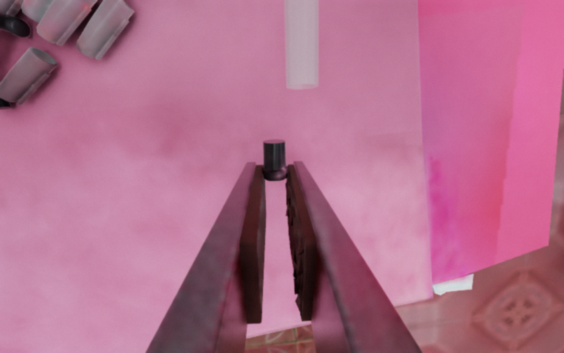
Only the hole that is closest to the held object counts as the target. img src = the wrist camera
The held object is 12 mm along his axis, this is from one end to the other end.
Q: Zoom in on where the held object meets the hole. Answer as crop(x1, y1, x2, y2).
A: crop(170, 70, 310, 210)
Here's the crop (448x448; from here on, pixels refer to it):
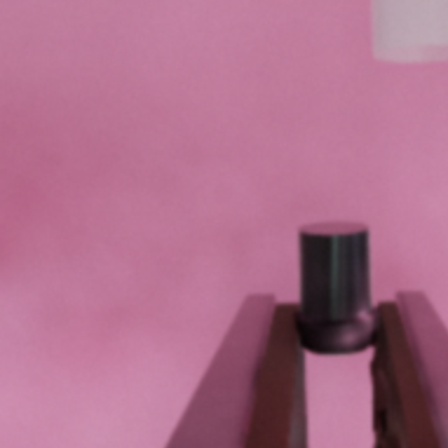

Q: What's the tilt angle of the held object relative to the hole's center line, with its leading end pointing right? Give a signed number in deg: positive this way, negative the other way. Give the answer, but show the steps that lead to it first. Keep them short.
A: Leading end at (333, 227)
10 mm back along its center line: (336, 325)
If it were straight, that would be at (337, 328)
The difference has a component of 1.8 px left
At about 9.89 px/mm, that's 1.8 / 9.89 = 0.2 mm
Its back end leans asin(0.2 / 10) = 1° that way, so its leading end points right
Answer: 1

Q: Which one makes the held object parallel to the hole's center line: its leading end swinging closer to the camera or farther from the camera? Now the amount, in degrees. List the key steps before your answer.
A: If it were straight, the held object would be seen about 94° from end-on
It's seen about 100° from end-on
Its back end leans 100 - 94 = 6° farther from the camera, so its leading end points closer to the camera
Answer: 6° farther

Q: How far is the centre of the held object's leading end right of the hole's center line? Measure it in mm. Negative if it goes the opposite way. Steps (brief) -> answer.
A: Leading end at (333, 227), hole at (423, 53)
Gap along the axis ≈ 15.8 mm
Pushed straight in, it lands at (325, 53)
Its miss has a component of 97.6 px left
Scale that way ≈ 10.8 px/mm
Offset = 97.6 / 10.8 = 9.0 mm
Answer: -9.0
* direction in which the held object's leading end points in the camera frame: [-0.02, -0.94, -0.34]
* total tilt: 6°
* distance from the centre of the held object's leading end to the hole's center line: 9.4 mm
